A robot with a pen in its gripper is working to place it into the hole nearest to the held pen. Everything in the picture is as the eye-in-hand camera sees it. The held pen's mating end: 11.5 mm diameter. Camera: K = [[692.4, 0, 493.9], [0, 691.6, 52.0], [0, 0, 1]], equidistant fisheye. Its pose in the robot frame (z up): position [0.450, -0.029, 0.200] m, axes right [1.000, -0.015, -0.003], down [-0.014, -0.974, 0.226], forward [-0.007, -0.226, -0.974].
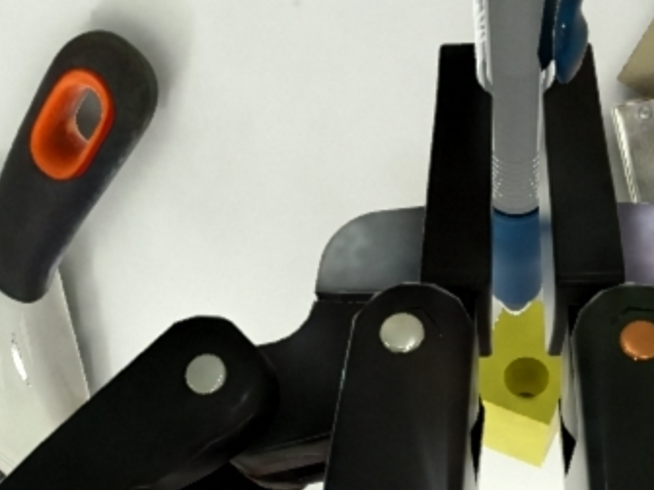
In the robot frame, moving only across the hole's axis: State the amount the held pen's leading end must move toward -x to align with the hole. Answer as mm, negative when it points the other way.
-3.2
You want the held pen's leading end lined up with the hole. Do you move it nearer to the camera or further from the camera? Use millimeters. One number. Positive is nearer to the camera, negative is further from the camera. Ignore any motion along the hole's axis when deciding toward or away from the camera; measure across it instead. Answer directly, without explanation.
3.8
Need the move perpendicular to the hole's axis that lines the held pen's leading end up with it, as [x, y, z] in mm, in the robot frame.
[3.2, -1.9, 3.5]
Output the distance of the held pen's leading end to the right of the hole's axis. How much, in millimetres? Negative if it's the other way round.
-3.5
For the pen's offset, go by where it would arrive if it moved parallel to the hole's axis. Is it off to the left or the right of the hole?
left
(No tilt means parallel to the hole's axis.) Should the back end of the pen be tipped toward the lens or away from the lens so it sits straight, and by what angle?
Away from the lens, 7°
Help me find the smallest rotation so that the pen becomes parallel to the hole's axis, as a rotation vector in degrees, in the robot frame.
[-7, 0, 0]
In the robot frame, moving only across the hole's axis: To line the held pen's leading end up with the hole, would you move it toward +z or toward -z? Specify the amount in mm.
+z, 3.5 mm
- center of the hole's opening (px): (526, 377)
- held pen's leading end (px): (515, 306)
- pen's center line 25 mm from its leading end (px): (516, 262)
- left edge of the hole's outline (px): (503, 376)
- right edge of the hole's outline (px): (549, 377)
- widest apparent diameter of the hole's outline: 46 px
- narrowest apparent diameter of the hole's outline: 41 px
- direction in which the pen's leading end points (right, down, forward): [0.02, 0.66, 0.75]
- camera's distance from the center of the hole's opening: 19.0 cm
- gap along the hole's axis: 33.9 mm
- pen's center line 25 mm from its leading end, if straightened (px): (516, 248)
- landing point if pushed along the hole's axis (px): (514, 364)
